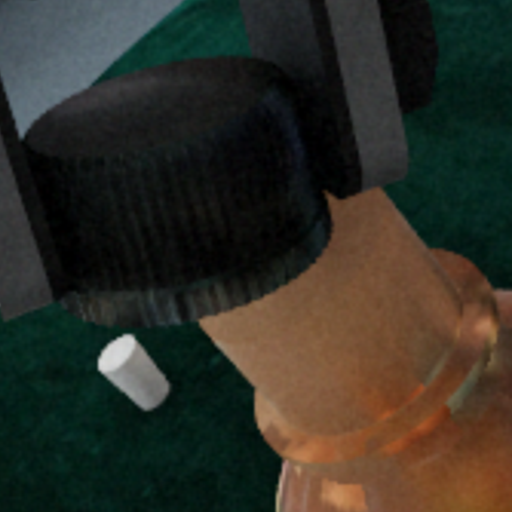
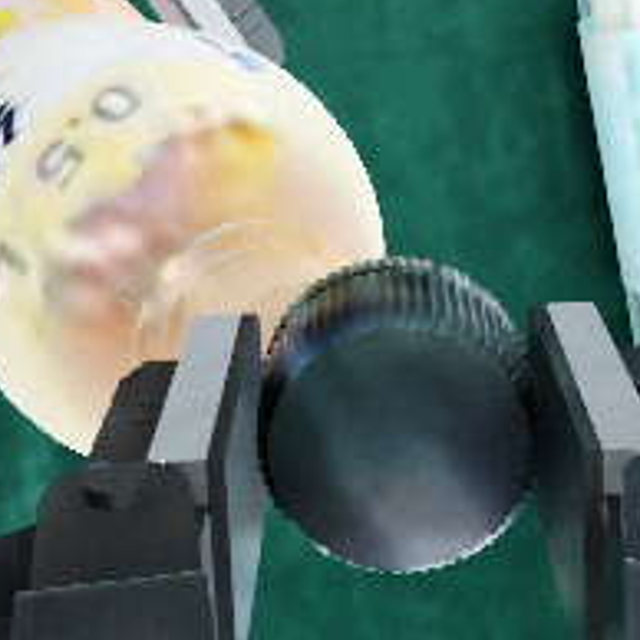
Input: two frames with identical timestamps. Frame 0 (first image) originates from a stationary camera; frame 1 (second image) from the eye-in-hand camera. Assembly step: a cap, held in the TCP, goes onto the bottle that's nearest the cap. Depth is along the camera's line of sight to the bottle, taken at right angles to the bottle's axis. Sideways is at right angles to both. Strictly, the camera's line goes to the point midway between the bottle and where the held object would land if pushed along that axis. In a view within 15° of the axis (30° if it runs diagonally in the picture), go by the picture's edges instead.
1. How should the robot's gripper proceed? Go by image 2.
Swing the cap's rear end 18° up in the image and 16° away from the camera, pivoting on its leading end. Move the cap 7.1 mm down in the image and 3.6 mm towards the camera. Then slide it straight on.
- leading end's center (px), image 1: [192, 252]
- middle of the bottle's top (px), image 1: [287, 253]
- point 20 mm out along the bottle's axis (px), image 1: [179, 122]
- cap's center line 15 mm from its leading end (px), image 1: [156, 121]
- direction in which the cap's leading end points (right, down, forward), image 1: [0.26, 0.93, 0.26]
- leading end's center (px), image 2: [395, 382]
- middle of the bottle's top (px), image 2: [303, 383]
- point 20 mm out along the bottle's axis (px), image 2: [372, 452]
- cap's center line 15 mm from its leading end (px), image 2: [398, 442]
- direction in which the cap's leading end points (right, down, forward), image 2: [0.02, -0.20, 0.98]
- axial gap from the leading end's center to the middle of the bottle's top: 8.8 mm
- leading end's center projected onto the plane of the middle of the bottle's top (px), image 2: [363, 355]
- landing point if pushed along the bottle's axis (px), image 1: [240, 308]
